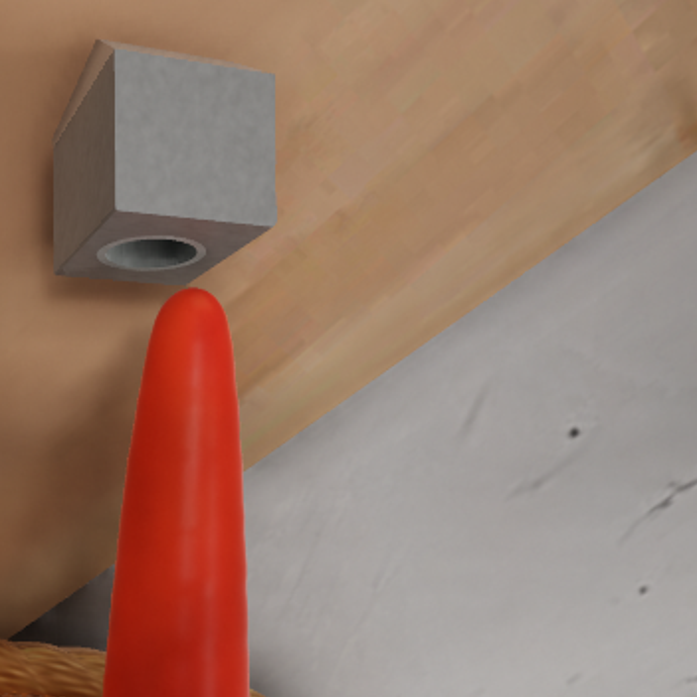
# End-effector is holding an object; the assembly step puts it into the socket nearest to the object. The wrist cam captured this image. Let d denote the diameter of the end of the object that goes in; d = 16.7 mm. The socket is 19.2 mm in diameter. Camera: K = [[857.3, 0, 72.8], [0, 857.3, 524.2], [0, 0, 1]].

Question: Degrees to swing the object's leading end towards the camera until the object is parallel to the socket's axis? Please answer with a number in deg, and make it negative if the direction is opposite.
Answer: -11
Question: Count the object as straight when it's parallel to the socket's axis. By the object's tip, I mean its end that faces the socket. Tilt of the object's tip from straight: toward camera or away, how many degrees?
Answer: Toward, 11°
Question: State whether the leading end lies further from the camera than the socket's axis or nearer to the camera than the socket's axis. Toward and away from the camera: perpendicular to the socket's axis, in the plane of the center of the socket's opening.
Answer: Nearer
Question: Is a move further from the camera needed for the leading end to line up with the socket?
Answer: Yes
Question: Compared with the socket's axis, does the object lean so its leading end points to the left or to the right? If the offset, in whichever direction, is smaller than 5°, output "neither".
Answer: neither
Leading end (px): (192, 287)
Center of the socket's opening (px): (151, 254)
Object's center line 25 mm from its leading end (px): (189, 411)
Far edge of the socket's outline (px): (152, 268)
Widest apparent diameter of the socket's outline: 91 px
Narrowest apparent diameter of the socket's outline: 29 px
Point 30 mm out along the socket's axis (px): (152, 397)
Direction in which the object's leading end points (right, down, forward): [-0.01, -0.98, -0.19]
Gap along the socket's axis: 8.5 mm
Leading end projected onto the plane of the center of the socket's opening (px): (191, 245)
